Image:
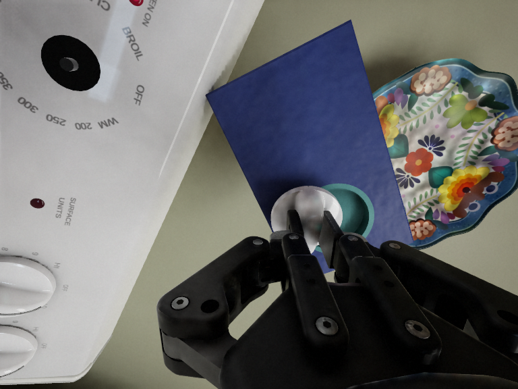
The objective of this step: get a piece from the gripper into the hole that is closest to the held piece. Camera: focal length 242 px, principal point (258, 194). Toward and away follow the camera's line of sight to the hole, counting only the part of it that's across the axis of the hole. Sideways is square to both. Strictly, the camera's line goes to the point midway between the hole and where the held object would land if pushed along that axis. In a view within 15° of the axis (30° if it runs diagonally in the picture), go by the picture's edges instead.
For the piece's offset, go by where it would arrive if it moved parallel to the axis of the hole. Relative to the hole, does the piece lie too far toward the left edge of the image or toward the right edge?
It lies too far toward the left edge.

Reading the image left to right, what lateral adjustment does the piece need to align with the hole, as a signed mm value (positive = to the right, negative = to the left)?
+18.1 mm

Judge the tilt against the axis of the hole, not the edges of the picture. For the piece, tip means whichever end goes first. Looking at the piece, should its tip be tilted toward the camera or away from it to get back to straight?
away

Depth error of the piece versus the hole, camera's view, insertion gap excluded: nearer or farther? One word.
nearer

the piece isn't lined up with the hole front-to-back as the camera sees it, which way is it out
forward, toward the camera

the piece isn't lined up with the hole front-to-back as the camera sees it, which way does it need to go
back, away from the camera

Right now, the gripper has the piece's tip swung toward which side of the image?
Right

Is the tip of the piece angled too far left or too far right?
Too far right

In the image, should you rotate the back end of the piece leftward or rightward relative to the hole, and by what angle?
Rightward, 5°
